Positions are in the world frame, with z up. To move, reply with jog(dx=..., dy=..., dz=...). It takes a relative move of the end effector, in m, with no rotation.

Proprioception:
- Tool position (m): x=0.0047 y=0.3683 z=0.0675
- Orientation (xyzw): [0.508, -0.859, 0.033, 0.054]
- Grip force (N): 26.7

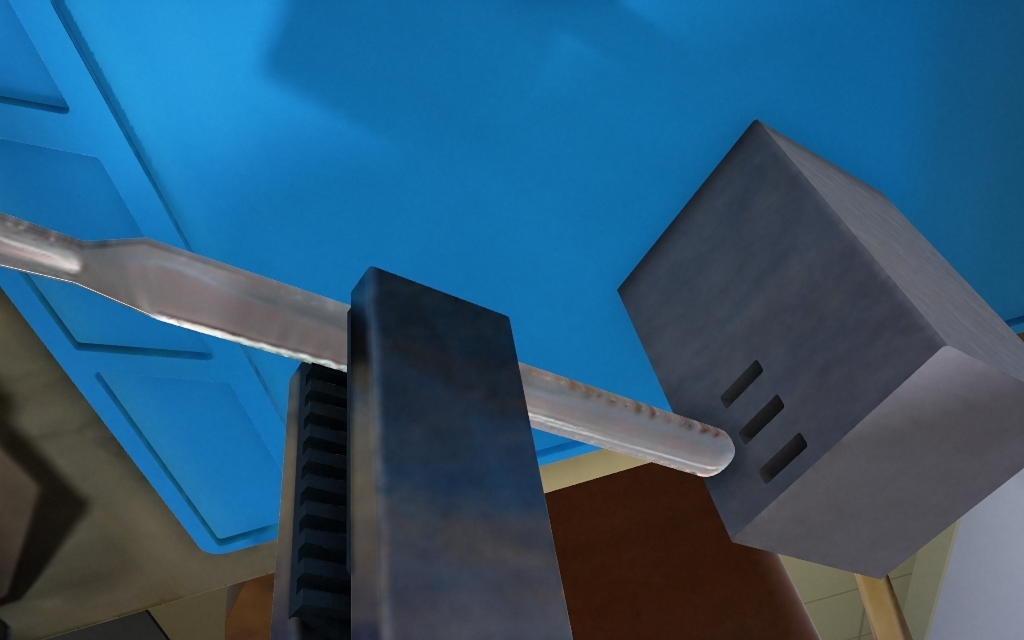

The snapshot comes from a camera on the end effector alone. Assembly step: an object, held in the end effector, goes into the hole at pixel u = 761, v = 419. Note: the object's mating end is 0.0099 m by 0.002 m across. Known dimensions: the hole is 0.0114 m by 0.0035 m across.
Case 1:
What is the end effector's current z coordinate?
0.0675
